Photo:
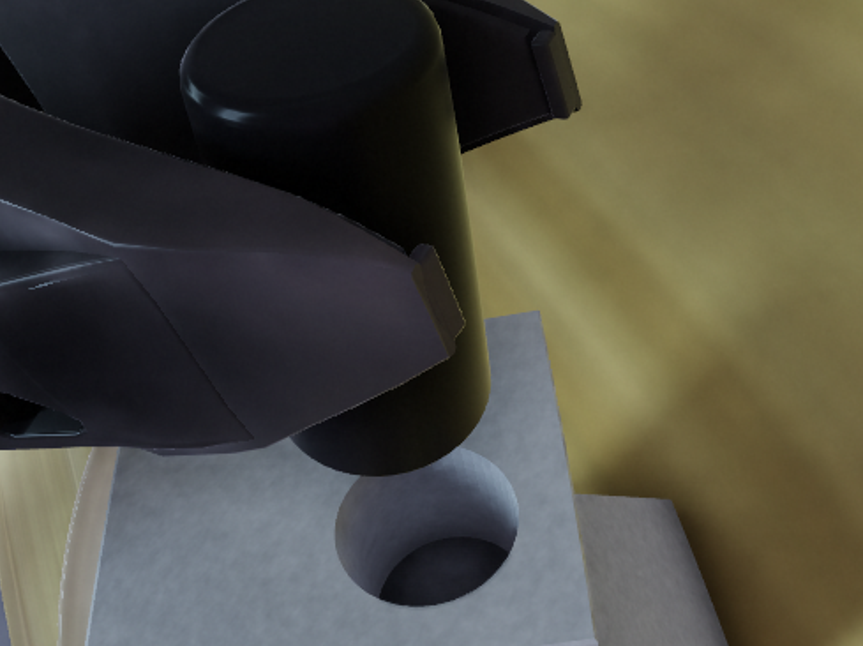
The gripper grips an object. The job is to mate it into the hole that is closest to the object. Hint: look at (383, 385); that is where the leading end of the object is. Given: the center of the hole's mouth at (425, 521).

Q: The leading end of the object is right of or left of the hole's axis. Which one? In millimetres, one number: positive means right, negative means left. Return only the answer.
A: 0.4

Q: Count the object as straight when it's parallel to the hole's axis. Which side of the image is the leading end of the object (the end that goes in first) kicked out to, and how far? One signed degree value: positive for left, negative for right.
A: 4°

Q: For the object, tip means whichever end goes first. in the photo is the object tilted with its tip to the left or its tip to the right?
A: left

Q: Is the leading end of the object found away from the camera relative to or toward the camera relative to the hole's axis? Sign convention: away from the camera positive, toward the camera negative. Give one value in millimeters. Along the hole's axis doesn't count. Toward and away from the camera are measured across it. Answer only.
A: 0.1

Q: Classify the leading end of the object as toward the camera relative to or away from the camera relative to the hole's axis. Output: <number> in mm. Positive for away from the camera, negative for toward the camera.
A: 0.1

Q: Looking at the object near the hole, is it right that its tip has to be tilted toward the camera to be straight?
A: Yes

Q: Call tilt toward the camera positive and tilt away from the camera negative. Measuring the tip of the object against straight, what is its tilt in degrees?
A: -5°
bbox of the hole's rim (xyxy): [334, 444, 518, 606]
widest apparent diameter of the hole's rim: 187 px
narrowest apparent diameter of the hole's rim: 157 px
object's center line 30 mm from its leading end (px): (306, 42)
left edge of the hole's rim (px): (336, 551)
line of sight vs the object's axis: 37°
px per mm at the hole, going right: 10.7
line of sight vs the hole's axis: 32°
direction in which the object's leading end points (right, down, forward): [0.17, 0.55, 0.82]
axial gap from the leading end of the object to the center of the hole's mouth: 19.8 mm
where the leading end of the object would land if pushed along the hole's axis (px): (429, 519)
